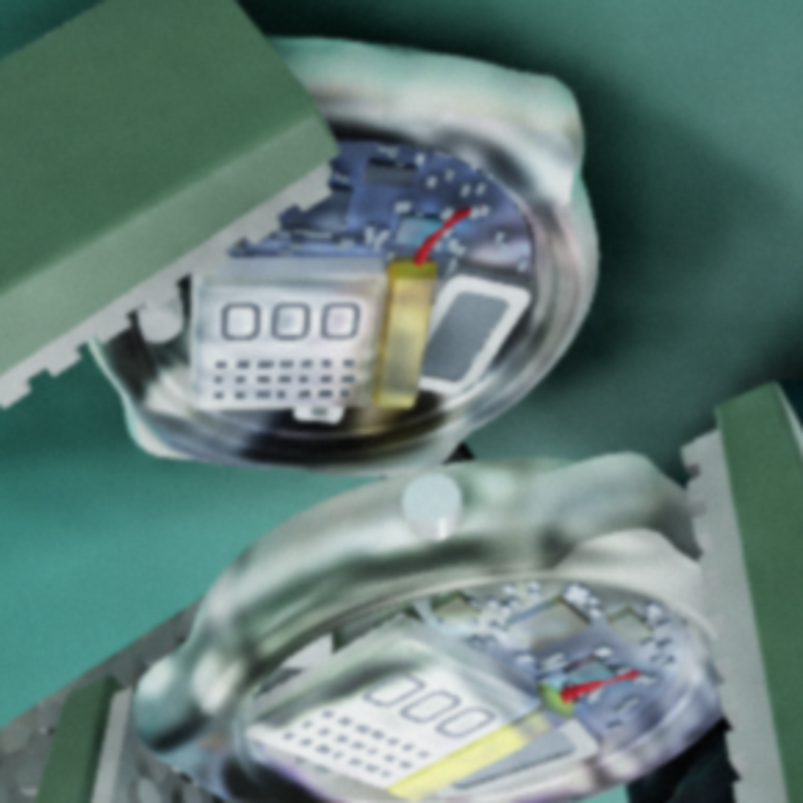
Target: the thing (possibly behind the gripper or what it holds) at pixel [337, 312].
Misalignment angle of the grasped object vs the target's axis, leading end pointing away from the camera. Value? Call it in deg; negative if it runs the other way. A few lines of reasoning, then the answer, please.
If it were straight, the grasped object would be seen about 55° from end-on
It's seen about 59° from end-on
Its tail end leans 59 - 55 = 4° away from the camera, so its leading end points towards the camera
Final answer: -4
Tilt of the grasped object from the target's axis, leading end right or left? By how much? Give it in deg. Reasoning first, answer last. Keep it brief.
Leading end at [457, 613]
10 mm back along its center line: [478, 722]
If it were straight, that would be at [473, 719]
The difference has a component of 4.7 px right
At about 12.95 px/mm, that's 4.7 / 12.95 = 0.4 mm
Its tail end leans asin(0.4 / 10) = 2° that way, so its leading end points left
Final answer: Left, 2 deg
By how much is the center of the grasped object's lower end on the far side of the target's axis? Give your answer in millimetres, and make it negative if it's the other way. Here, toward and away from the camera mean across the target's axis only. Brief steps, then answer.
Leading end at [457, 613], target at [337, 312]
Gap along the axis ≈ 28.4 mm
Pushed straight on, it lands at [416, 353]
Its miss has a component of 52.0 px away from the camera
Scale that way ≈ 7.91 px/mm
Offset = 52.0 / 7.91 = 6.6 mm
Final answer: 6.6
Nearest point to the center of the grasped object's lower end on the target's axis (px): [370, 577]
